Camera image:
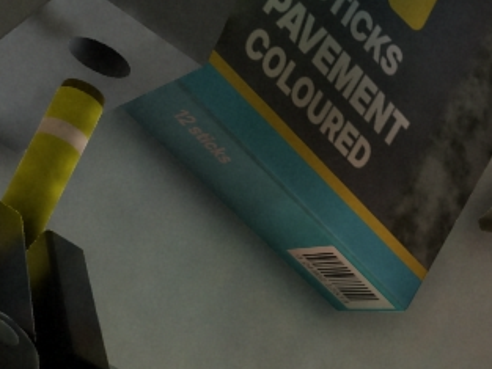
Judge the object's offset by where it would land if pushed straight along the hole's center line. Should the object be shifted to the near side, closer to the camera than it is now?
No
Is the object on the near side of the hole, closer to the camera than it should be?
Yes
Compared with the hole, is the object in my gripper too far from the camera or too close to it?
It's too close to the camera.
